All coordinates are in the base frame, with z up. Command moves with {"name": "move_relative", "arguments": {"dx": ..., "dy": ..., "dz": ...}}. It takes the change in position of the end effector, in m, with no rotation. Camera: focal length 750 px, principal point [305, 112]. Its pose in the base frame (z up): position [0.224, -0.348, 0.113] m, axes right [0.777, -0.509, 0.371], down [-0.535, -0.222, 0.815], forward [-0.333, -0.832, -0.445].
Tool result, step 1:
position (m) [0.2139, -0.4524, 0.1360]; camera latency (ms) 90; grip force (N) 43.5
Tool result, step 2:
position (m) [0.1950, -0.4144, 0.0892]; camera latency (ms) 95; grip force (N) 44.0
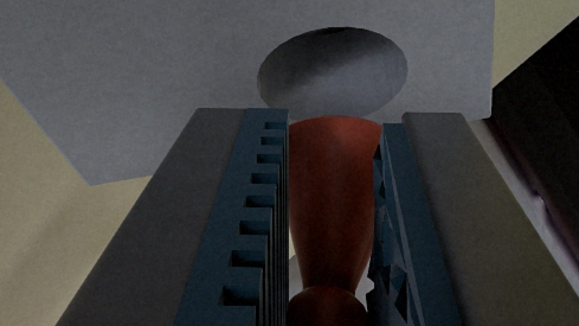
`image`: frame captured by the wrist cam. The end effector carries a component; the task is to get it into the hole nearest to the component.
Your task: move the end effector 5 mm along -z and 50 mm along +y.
{"name": "move_relative", "arguments": {"dx": 0.0000, "dy": 0.0500, "dz": -0.0050}}

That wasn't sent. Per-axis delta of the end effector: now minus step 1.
[-0.0189, 0.0380, -0.0468]
